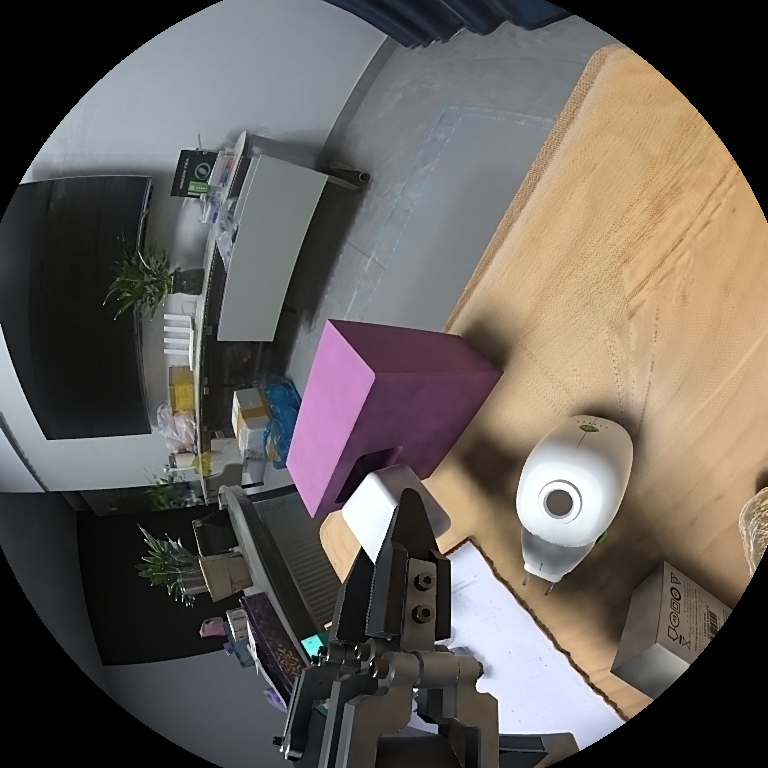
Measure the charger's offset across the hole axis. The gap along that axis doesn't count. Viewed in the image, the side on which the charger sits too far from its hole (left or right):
Left
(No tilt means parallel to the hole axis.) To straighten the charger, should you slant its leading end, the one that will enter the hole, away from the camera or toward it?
away
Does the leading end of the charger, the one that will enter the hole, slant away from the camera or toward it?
toward
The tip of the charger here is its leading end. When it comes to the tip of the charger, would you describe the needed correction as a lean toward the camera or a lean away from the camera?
Away
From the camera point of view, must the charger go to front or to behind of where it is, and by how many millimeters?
To front, 2 mm
